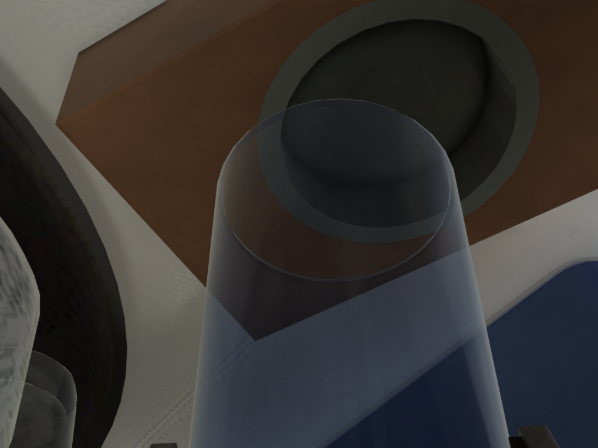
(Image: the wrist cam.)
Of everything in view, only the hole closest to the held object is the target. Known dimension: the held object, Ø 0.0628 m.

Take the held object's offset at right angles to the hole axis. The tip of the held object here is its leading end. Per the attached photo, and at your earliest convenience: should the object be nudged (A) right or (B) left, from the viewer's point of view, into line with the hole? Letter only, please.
A

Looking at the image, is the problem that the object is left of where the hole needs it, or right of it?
It's left of it.

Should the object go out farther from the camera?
No

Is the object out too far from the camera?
Yes

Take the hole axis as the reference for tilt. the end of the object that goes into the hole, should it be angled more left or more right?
left

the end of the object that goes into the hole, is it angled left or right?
right
